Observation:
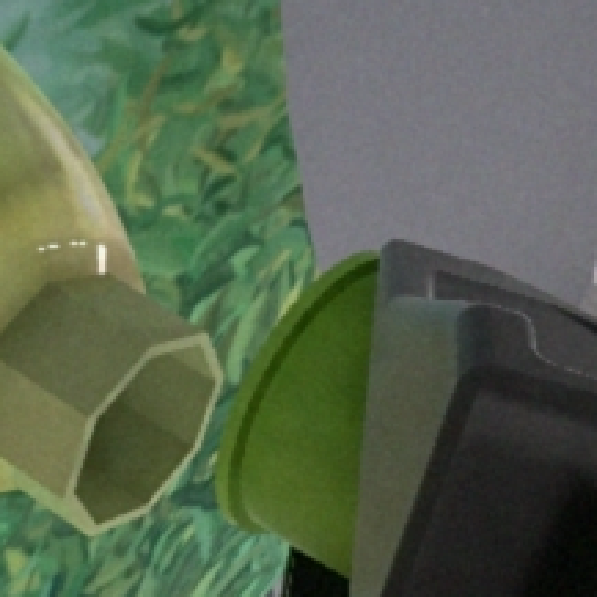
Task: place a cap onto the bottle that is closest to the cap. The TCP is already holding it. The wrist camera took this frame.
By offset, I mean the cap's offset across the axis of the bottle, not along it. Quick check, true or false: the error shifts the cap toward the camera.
True

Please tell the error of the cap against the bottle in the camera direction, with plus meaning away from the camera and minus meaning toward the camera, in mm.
-7 mm

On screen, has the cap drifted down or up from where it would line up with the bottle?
Up

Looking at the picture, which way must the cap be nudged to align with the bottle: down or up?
Down

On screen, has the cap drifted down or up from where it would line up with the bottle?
Up
